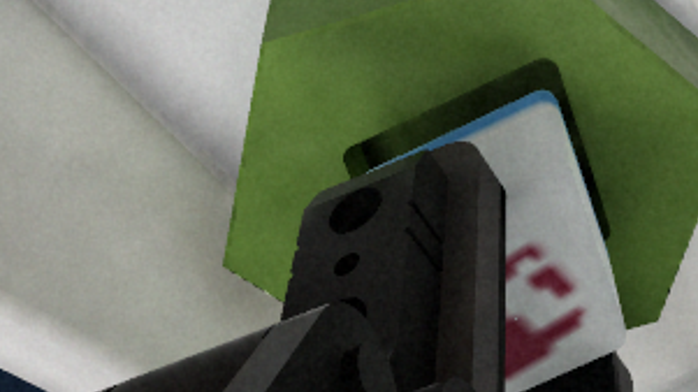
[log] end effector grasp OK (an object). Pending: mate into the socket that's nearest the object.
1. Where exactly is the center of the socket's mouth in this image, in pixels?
(477, 197)

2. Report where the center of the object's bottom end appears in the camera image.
(479, 215)

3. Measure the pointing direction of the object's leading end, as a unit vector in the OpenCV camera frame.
[-0.11, -0.48, 0.87]

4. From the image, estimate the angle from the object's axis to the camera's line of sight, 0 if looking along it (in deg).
39

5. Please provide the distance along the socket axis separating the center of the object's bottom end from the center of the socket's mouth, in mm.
1

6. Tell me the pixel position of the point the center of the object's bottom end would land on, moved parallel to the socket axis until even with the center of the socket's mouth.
(479, 209)

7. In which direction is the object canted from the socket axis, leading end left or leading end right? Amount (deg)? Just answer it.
1° left

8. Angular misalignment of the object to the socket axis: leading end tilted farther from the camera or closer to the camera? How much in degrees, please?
1° farther

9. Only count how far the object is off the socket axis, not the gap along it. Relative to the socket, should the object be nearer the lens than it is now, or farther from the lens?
Nearer

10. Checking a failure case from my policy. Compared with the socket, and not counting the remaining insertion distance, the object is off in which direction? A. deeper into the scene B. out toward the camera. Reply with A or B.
A

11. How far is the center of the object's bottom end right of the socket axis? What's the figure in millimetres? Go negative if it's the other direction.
0

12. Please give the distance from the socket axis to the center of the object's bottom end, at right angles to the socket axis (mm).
2
